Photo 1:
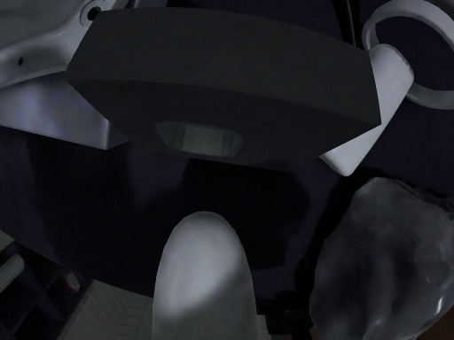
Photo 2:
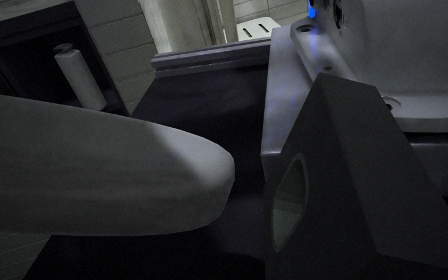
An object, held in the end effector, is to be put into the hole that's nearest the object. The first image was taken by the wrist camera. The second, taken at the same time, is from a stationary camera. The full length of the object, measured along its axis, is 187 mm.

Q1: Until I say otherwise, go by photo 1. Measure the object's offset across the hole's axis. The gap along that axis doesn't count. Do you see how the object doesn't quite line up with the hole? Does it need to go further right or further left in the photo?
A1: It needs to go further left.
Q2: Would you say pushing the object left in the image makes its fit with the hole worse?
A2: No
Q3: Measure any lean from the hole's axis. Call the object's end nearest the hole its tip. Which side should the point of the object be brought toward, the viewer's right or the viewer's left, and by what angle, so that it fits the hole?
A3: The viewer's right, 7°
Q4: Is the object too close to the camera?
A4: Yes.
